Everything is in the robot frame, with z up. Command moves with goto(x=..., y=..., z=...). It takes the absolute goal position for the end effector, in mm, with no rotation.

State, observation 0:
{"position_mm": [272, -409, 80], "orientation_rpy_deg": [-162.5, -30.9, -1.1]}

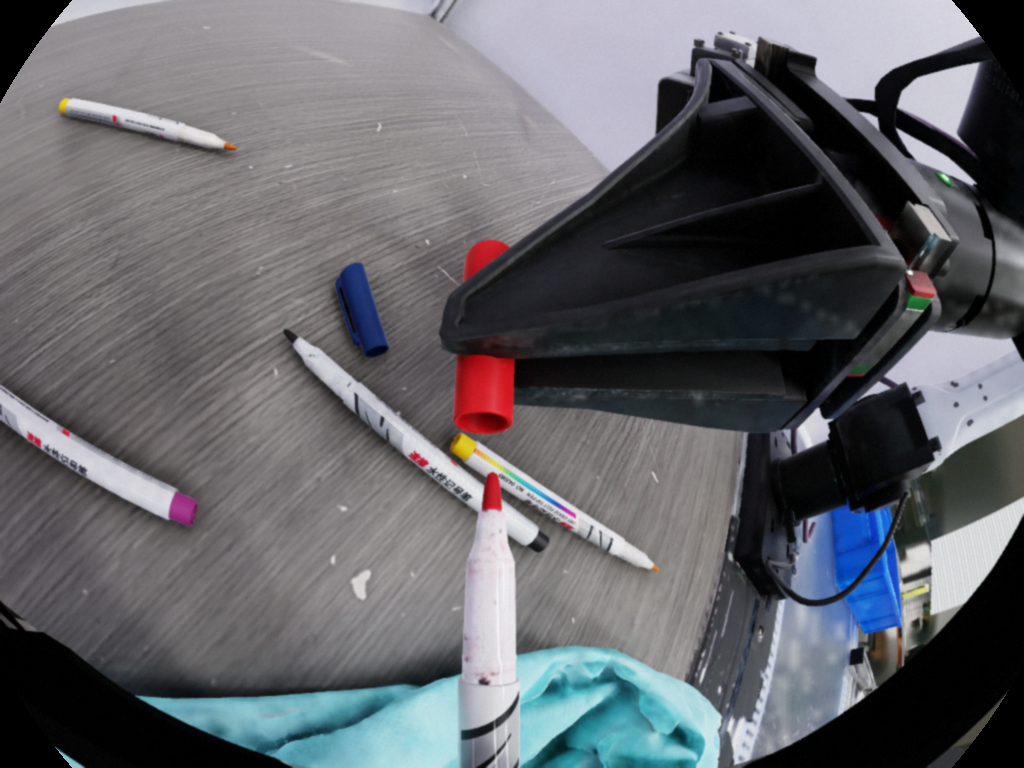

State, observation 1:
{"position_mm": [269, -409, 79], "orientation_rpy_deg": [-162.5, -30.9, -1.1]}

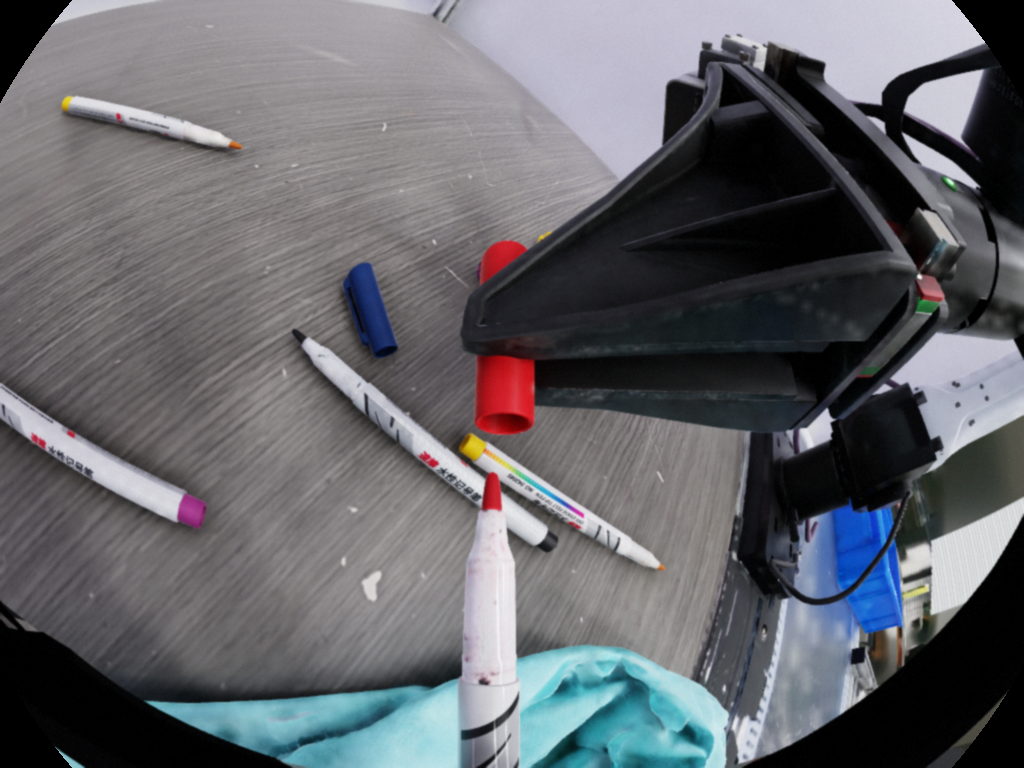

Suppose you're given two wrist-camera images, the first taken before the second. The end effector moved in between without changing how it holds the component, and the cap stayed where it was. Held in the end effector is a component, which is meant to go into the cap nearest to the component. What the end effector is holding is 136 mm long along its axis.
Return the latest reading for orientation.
[-162.5, -30.9, -1.1]
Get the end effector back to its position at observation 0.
goto(x=272, y=-409, z=80)
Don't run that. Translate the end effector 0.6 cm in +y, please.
goto(x=269, y=-403, z=79)
